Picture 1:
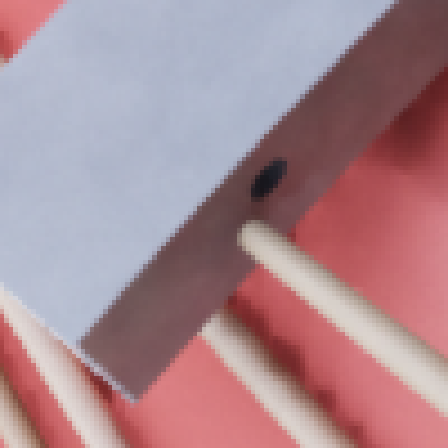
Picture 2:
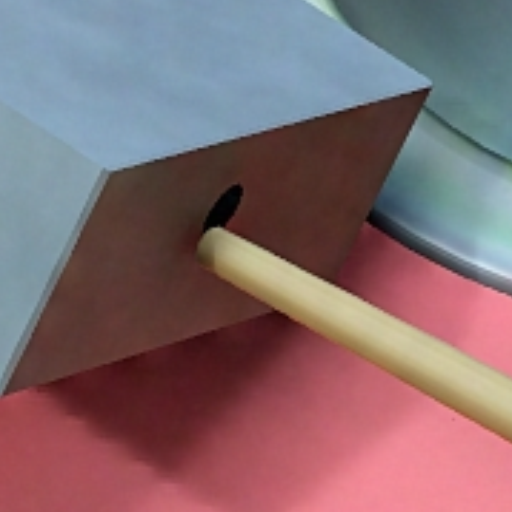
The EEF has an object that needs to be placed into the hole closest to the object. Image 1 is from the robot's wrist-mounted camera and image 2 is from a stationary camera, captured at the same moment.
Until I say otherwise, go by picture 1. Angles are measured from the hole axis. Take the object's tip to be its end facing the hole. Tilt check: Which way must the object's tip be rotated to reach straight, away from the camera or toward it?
The tip must be rotated 4.8° toward the camera.
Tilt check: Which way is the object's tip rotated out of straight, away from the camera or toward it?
The tip is rotated 4.8° away from the camera.
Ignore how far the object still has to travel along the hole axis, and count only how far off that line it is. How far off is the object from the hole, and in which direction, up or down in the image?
6.7 mm down
